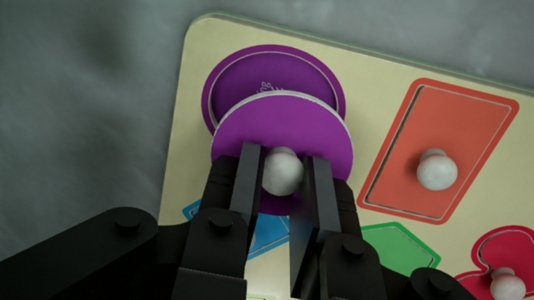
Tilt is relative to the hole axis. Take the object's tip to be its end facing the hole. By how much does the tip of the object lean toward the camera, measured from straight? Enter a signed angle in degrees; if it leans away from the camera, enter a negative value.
-7.4°
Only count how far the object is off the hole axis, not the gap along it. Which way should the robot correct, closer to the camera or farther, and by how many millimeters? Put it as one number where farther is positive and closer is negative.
+0.7 mm
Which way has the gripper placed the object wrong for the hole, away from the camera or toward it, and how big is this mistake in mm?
Toward the camera, 0.7 mm.
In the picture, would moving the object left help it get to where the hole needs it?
Yes
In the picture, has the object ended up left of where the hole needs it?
No
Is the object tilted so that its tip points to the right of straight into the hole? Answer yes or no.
no
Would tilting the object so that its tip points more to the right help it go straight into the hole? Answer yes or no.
yes
